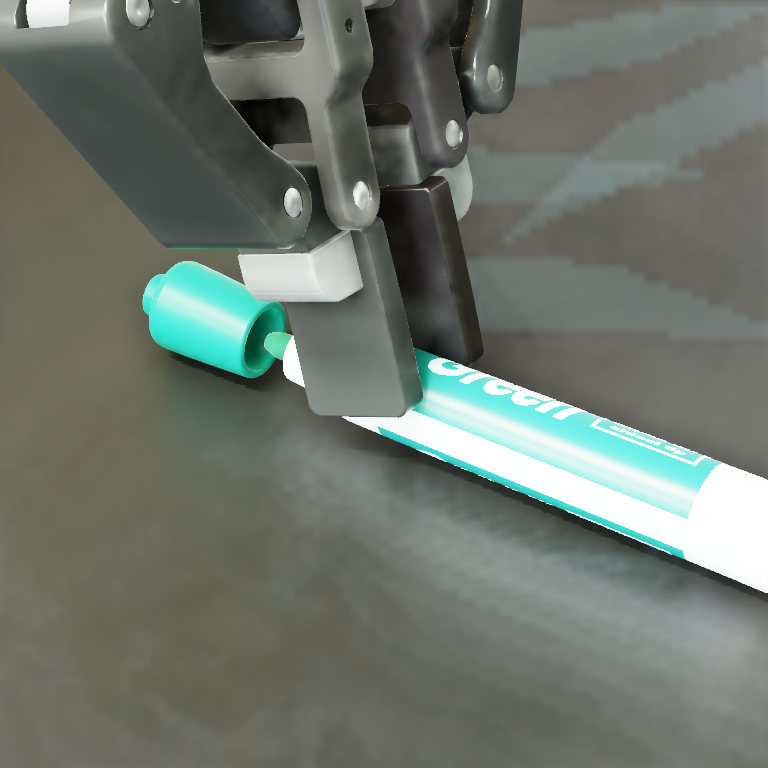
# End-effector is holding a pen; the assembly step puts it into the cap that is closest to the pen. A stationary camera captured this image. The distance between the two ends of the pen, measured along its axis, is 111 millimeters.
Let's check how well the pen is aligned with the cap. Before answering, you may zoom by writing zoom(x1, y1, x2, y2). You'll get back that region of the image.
zoom(190, 270, 310, 390)
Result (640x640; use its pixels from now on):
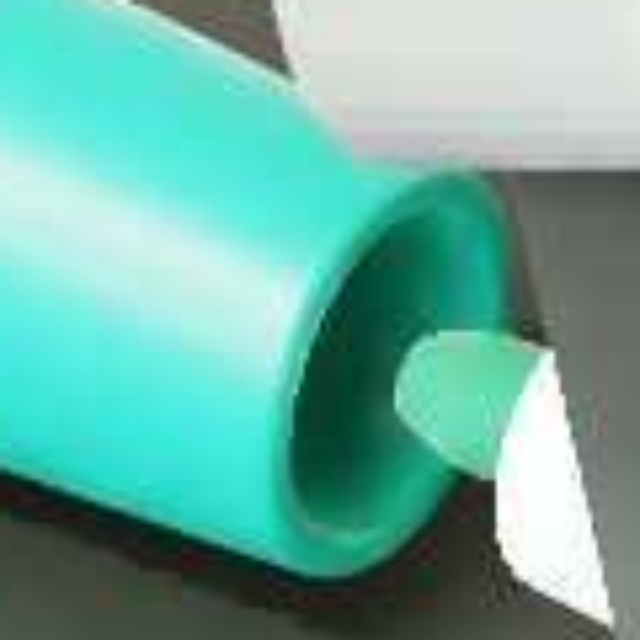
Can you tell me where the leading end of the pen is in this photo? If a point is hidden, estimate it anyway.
(417, 375)
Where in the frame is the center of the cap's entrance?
(394, 372)
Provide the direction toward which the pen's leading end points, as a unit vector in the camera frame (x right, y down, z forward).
[-0.84, -0.33, 0.43]
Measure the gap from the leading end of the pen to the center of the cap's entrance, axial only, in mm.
2
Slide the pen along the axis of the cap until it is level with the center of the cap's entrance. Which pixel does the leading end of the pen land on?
(366, 356)
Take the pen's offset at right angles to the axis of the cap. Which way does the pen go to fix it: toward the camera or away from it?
Away from the camera, 2 mm.
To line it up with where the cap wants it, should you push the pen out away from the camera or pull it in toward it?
Push out
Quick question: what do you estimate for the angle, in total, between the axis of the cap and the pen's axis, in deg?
0.9
